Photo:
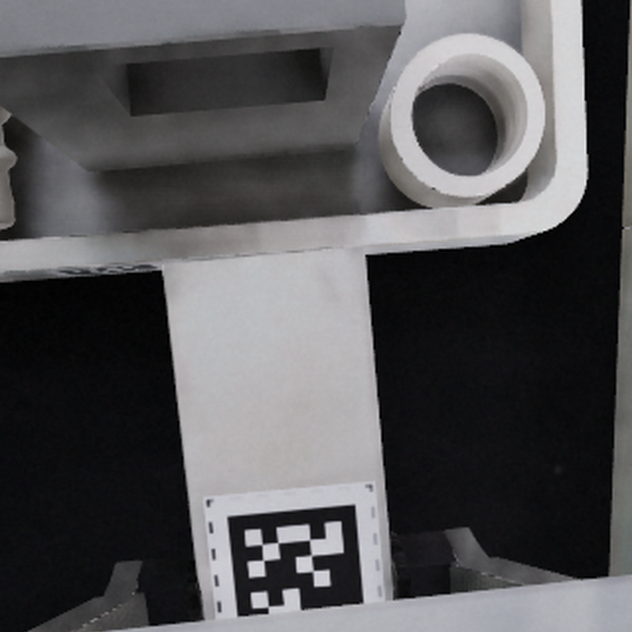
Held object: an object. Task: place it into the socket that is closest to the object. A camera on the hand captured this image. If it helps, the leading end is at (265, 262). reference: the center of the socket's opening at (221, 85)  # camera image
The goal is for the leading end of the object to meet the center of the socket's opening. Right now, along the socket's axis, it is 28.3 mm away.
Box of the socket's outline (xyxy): [92, 46, 334, 116]
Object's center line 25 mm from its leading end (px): (280, 416)
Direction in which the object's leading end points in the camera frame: [-0.09, -0.99, -0.13]
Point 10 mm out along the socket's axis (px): (228, 150)
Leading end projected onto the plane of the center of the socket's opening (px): (248, 80)
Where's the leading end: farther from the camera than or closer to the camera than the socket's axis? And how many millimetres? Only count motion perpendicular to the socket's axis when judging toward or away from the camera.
2 mm closer
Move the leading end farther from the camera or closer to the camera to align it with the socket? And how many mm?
2 mm farther
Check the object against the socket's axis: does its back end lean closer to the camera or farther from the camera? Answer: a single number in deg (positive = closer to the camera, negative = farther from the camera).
+0.9
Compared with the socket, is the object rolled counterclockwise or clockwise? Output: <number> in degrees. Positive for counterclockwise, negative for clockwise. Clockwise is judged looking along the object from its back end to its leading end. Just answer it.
-0.1
